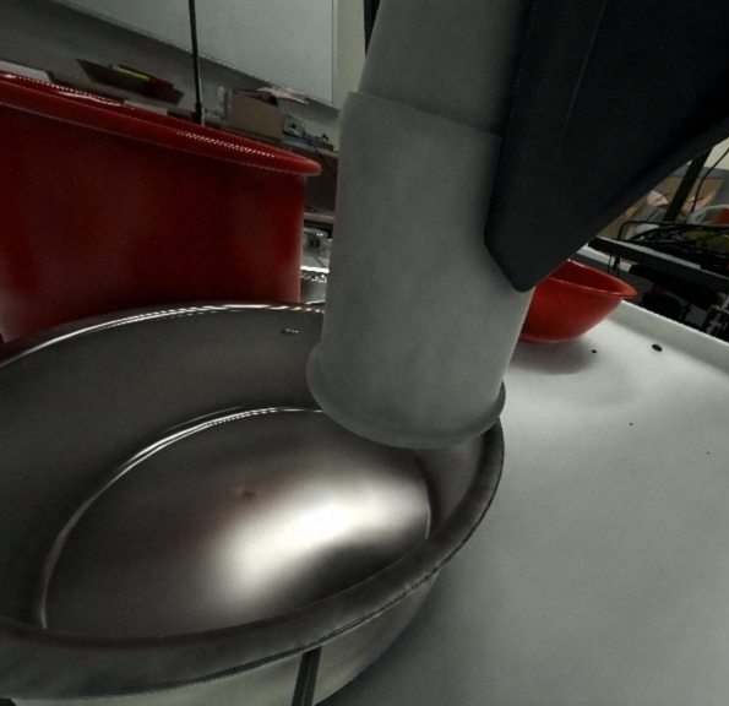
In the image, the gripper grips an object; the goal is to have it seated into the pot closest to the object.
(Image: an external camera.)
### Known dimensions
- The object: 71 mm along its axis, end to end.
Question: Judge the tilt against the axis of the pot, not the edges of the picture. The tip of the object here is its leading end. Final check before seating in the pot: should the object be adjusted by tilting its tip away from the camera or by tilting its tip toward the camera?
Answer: It should be adjusted by tilting its tip 6° toward the camera.
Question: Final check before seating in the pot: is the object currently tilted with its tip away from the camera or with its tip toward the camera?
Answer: It is tilted with its tip 6° away from the camera.
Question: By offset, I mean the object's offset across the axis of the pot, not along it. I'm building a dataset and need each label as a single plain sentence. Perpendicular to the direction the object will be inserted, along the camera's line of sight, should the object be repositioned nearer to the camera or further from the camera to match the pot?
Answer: It should be repositioned nearer to the camera.
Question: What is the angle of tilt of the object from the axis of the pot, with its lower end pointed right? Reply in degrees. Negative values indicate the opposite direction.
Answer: 1
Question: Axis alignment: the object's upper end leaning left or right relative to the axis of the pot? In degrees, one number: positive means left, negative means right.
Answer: 1
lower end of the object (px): x=412, y=376
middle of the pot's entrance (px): x=289, y=386
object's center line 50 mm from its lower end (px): x=466, y=141
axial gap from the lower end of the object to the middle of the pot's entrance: 5 mm
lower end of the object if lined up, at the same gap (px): x=290, y=367
